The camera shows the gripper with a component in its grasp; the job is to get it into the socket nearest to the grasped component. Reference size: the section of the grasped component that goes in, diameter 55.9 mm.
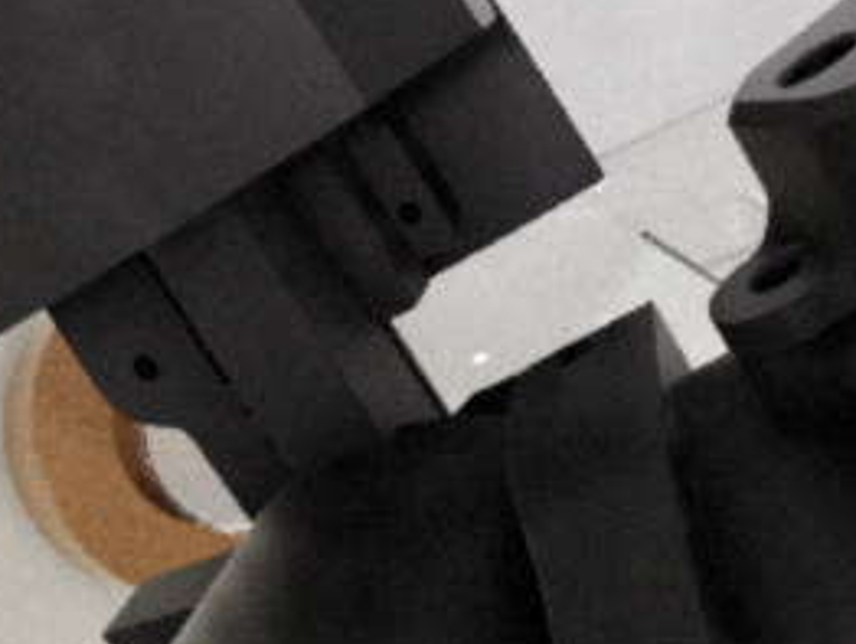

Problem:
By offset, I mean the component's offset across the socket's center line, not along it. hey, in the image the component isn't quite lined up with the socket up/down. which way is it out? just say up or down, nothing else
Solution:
down
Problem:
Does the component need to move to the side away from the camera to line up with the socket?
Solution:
Yes
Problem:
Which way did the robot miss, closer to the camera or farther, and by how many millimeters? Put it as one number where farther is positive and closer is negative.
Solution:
-7 mm
